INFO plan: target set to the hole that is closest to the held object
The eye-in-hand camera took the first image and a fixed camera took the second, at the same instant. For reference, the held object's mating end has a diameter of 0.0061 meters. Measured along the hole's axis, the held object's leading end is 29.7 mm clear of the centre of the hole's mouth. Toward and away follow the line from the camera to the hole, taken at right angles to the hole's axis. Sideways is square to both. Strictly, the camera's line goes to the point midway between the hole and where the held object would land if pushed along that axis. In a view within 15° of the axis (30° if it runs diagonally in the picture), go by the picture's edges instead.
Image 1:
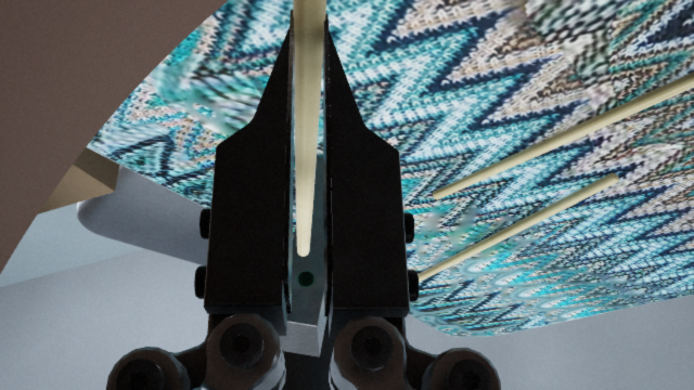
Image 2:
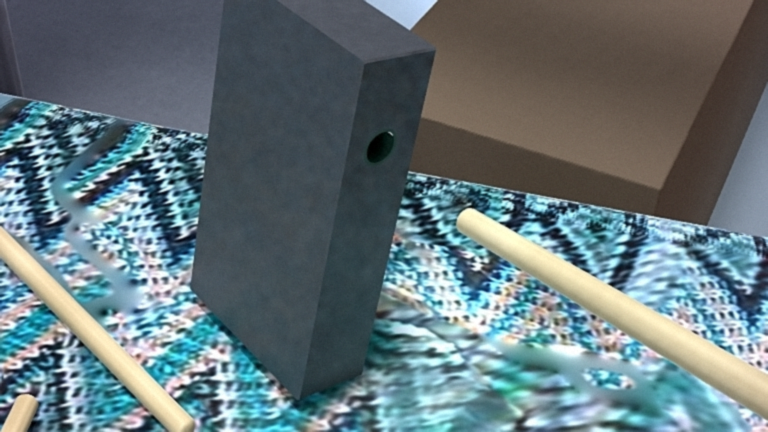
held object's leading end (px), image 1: (303, 250)
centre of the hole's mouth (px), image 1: (305, 278)
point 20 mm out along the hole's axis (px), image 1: (304, 263)
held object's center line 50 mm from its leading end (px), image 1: (304, 221)
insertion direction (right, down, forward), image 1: [-0.02, 0.51, 0.86]
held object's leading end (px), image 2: (463, 218)
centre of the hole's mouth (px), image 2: (380, 147)
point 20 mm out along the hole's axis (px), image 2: (435, 189)
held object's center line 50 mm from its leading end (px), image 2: (629, 316)
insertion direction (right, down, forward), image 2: [-0.63, -0.51, 0.58]
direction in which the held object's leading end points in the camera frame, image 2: [-0.58, -0.37, 0.72]
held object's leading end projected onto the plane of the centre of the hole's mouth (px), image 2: (380, 154)
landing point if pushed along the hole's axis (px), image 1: (305, 275)
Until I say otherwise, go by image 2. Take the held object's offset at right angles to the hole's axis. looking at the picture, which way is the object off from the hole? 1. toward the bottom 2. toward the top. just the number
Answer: 1
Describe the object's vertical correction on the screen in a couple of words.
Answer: Move it up
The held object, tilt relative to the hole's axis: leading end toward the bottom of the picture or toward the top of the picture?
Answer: down
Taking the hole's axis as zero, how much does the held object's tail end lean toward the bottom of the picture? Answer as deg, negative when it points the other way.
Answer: -5
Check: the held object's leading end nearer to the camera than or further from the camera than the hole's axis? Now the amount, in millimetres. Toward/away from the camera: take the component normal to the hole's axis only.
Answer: further, 1.6 mm
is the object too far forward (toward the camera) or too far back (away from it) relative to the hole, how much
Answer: too far back, 1.6 mm
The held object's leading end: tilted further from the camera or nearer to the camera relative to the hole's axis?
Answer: further
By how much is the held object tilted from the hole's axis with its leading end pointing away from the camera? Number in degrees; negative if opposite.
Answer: 11
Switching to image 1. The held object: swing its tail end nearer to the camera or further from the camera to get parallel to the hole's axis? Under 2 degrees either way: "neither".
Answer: further
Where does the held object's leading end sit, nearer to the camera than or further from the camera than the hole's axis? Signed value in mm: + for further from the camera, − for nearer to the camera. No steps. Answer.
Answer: 2.1
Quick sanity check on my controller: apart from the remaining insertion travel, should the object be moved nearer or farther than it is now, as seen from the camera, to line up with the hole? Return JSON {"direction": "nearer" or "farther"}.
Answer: {"direction": "nearer"}
